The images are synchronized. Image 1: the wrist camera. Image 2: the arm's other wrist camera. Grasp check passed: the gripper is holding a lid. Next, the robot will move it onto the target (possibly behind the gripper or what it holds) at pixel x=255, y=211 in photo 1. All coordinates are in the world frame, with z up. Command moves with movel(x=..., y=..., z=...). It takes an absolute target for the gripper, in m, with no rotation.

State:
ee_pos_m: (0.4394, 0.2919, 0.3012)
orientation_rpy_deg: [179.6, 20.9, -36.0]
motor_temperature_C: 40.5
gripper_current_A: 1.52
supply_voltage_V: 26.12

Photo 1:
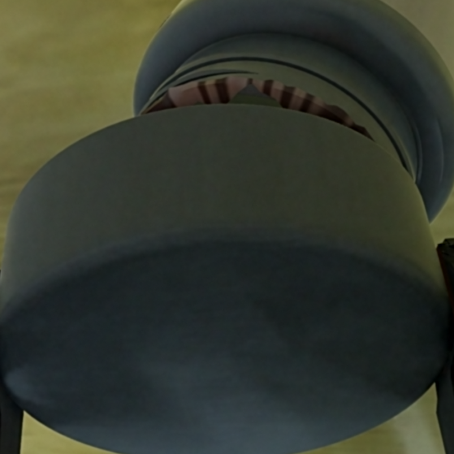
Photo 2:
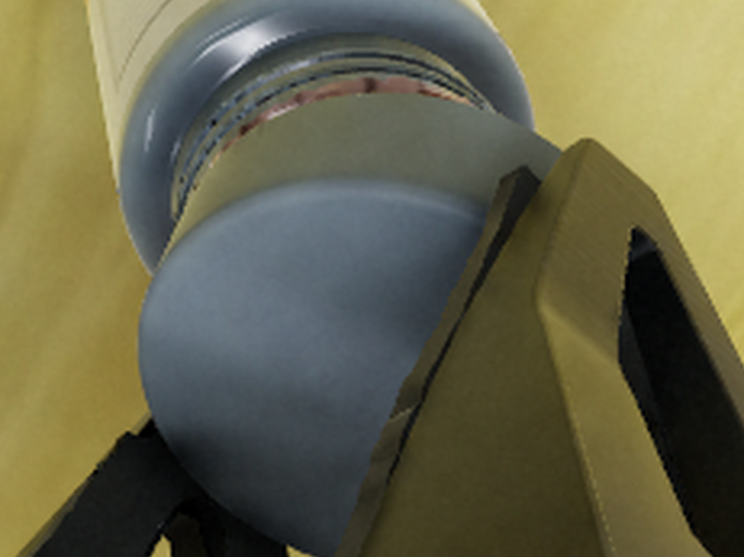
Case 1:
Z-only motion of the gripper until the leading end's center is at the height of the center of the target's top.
movel(x=0.4394, y=0.2919, z=0.2900)
